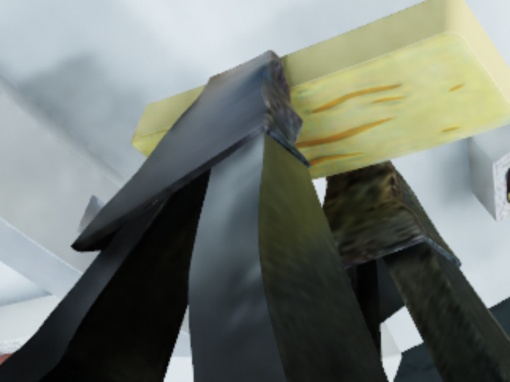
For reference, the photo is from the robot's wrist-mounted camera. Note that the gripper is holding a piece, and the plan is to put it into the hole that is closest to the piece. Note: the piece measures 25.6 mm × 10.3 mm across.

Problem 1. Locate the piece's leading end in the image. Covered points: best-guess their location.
(172, 156)
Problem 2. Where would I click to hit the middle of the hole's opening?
(122, 239)
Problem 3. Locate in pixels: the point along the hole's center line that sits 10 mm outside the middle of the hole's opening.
(148, 236)
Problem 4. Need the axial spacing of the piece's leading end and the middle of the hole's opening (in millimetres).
28.2 mm
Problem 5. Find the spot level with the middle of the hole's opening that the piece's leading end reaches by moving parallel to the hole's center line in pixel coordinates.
(98, 174)
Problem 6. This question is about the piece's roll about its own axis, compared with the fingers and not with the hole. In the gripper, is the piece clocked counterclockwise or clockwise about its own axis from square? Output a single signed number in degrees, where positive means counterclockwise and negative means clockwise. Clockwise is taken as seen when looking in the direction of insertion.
-5
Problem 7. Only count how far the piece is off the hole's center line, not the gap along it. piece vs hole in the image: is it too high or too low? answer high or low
high
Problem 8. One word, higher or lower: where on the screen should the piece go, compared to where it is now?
lower
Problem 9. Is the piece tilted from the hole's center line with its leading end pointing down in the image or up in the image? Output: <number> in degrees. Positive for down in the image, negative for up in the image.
0
